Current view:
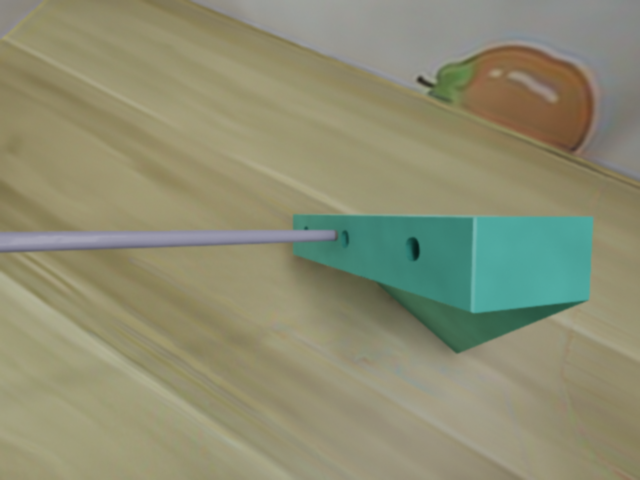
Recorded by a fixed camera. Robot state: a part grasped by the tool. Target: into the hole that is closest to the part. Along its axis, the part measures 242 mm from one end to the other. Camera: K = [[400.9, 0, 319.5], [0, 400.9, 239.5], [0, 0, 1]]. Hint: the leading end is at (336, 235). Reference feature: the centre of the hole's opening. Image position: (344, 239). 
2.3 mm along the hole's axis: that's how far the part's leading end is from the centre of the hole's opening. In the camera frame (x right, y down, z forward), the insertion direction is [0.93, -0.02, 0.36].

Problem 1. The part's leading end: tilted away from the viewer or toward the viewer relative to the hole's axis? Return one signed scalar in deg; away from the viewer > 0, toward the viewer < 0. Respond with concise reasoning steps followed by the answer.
If it were straight, the part would be seen about 66° from end-on
It's seen about 66° from end-on
Its back end leans 66 - 66 = 0°
Answer: 0
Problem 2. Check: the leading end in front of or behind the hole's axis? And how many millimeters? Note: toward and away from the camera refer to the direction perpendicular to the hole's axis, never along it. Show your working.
Leading end at (336, 235), hole at (344, 239)
Gap along the axis ≈ 2.3 mm
Pushed straight in, it lands at (341, 235)
Its miss has a component of 3.0 px away from the viewer
Scale that way ≈ 1.14 px/mm
Offset = 3.0 / 1.14 = 2.6 mm
Answer: Behind, 2.6 mm
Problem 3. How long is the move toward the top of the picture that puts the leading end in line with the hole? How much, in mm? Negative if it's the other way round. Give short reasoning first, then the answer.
Leading end at (336, 235), hole at (344, 239)
Gap along the axis ≈ 2.3 mm
Pushed straight in, it lands at (341, 235)
Its miss has a component of 4.1 px toward the top of the picture
Scale that way ≈ 2.73 px/mm
Offset = 4.1 / 2.73 = 1.5 mm
Answer: -1.5
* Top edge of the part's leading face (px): (336, 229)
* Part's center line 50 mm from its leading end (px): (194, 238)
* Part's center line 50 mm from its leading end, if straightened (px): (194, 238)
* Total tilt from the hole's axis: 0°
